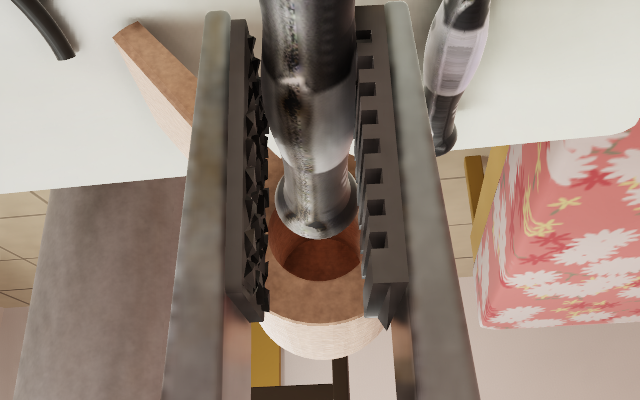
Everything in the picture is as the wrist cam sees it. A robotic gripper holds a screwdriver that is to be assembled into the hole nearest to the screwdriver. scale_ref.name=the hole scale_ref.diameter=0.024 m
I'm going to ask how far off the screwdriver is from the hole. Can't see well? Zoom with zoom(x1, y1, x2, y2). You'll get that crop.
zoom(130, 0, 520, 390)
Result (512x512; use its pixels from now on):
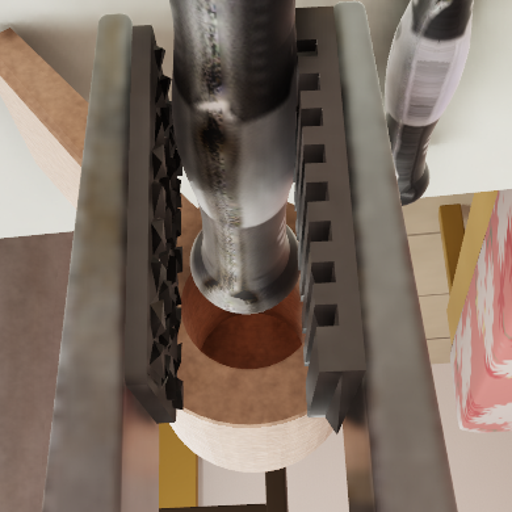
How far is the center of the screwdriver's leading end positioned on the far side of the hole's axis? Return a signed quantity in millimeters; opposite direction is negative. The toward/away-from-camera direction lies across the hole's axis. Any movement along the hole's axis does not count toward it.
7
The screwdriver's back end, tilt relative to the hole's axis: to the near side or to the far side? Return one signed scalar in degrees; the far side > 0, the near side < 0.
-3.1
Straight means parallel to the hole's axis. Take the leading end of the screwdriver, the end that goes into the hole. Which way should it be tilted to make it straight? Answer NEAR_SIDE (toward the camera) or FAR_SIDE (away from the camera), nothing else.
NEAR_SIDE
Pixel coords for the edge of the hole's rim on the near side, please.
(253, 369)
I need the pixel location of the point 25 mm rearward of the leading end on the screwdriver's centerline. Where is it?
(242, 205)
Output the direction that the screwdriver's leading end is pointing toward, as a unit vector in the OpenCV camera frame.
[0.02, 0.36, 0.93]
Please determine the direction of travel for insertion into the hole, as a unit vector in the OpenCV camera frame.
[0.02, 0.41, 0.91]
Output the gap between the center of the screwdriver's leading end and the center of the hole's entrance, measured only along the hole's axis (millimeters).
1
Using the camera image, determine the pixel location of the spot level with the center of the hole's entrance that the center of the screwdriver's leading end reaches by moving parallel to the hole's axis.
(246, 267)
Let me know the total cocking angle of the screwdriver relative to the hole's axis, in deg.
3.1
